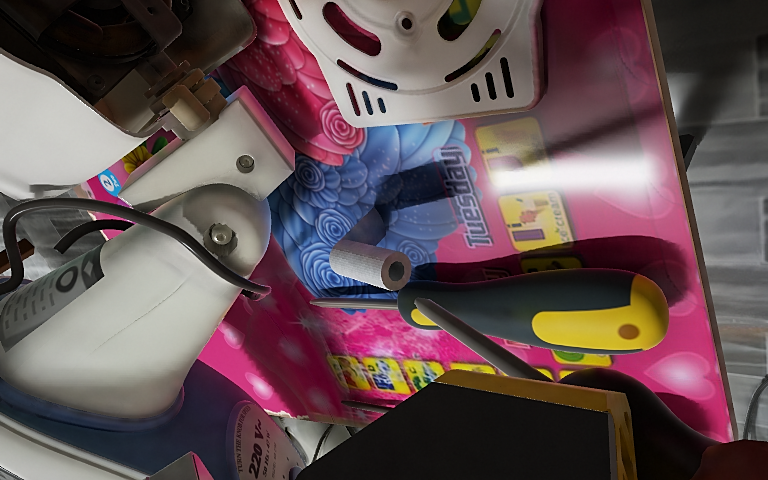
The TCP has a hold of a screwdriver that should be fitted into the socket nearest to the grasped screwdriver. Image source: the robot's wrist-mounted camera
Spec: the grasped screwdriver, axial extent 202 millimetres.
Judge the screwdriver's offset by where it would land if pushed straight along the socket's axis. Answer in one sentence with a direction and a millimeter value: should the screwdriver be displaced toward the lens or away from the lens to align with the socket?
It should be displaced 1.1 mm away from the lens.
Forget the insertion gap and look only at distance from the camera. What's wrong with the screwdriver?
Too close to the camera.
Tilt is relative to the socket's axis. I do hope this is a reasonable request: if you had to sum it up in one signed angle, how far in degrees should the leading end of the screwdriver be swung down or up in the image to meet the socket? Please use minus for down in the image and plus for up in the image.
-9°
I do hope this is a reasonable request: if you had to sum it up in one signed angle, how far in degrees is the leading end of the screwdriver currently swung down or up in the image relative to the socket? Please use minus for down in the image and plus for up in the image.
+9°
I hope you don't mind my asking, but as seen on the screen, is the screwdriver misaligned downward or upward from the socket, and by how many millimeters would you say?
Downward, 9.2 mm
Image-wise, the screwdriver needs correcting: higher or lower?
Higher
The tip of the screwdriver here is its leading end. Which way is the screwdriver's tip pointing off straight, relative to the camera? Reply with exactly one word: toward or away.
away
